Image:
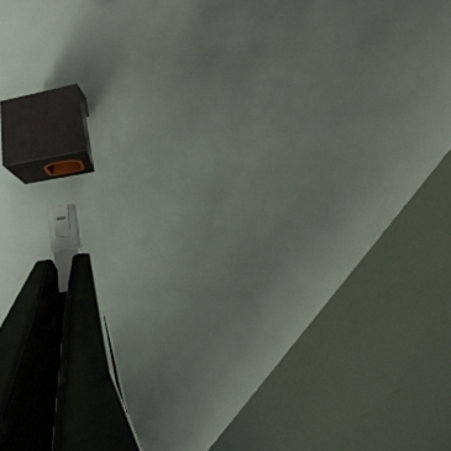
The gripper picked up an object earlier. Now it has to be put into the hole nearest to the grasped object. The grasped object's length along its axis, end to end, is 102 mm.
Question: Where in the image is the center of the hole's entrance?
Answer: [64, 168]
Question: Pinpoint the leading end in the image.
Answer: [62, 207]
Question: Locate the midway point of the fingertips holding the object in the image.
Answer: [66, 266]
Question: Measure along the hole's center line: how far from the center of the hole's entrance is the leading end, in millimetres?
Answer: 14.3 mm
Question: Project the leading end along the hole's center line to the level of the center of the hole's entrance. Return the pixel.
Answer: [58, 168]
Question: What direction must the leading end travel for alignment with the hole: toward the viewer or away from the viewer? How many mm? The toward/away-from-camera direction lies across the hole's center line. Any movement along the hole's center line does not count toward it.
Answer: Away, 0.1 mm
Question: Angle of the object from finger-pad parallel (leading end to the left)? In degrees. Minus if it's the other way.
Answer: 1
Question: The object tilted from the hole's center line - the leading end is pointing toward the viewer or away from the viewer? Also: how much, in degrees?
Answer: Toward, 1 degree
